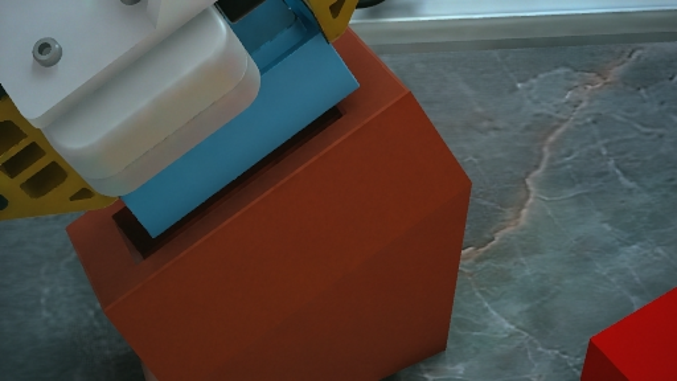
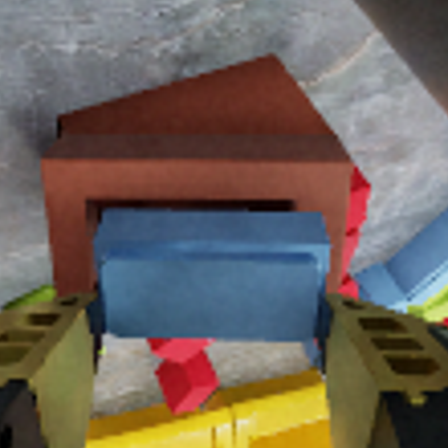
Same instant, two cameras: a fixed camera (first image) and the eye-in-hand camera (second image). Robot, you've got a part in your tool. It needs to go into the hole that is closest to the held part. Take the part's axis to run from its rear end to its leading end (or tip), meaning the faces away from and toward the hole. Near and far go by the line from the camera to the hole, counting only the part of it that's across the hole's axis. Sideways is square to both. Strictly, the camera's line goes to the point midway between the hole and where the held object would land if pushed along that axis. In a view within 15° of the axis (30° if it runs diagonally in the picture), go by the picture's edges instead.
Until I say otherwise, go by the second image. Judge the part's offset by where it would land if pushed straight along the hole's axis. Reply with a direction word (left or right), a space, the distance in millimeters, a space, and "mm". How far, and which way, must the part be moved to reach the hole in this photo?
left 7 mm

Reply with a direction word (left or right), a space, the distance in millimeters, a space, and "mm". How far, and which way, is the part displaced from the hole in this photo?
right 7 mm

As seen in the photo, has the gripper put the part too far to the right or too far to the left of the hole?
It has put it too far to the right.

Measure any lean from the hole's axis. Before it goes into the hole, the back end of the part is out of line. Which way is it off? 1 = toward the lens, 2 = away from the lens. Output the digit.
2
